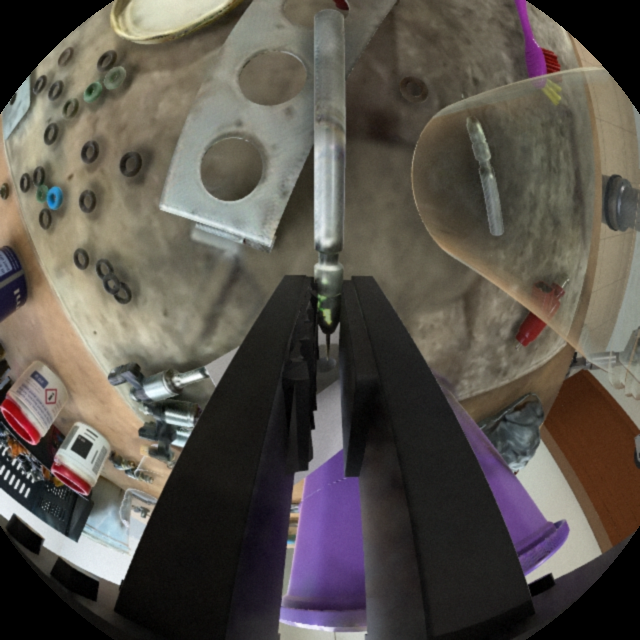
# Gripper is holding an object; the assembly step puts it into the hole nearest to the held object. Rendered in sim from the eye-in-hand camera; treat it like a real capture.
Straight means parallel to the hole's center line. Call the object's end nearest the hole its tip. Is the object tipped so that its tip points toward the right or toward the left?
Its tip points toward the left.

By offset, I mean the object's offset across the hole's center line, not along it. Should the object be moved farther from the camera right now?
Yes

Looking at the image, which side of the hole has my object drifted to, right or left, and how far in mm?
Right, 1.3 mm
